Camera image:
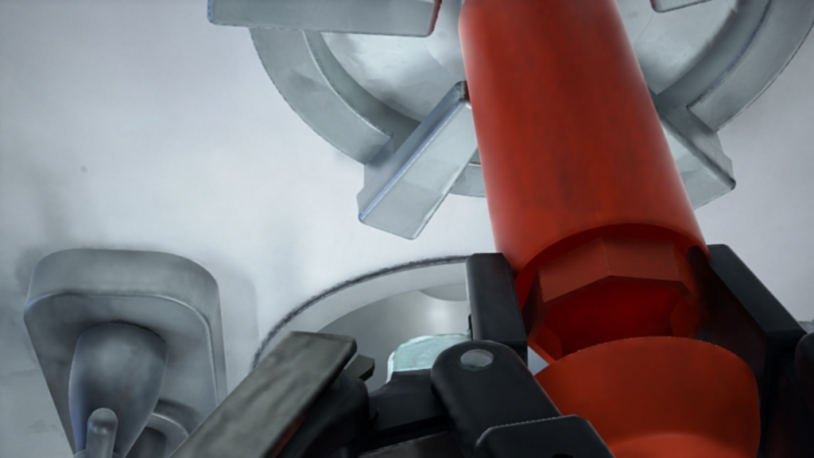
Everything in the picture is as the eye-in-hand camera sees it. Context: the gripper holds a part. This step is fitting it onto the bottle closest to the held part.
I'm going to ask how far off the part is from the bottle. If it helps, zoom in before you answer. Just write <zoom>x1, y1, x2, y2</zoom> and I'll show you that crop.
<zoom>434, 78, 814, 458</zoom>
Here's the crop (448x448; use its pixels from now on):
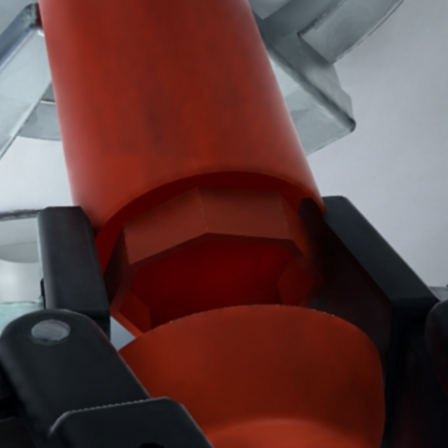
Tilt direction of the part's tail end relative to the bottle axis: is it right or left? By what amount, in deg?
0 degrees
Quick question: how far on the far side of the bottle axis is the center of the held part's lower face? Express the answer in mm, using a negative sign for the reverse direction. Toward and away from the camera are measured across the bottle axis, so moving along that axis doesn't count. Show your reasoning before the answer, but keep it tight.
Leading end at [232, 385], bottle at [215, 297]
Gap along the axis ≈ 16.6 mm
Pushed straight on, it lands at [210, 276]
Its miss has a component of 21.6 px towards the camera
Scale that way ≈ 4.18 px/mm
Offset = 21.6 / 4.18 = 5.2 mm
=> -5.2
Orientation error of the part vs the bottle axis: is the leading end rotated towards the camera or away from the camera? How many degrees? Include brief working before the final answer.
If it were straight, the part would be seen about 61° from end-on
It's seen about 60° from end-on
Its tail end leans 61 - 60 = 1° towards the camera, so its leading end points away from the camera
=> Away, 1 degree
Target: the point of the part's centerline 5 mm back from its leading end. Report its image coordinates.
[239, 421]
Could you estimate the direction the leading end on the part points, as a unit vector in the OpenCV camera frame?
[-0.01, -0.75, 0.66]
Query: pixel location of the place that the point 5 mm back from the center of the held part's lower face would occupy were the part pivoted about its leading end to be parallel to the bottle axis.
[239, 421]
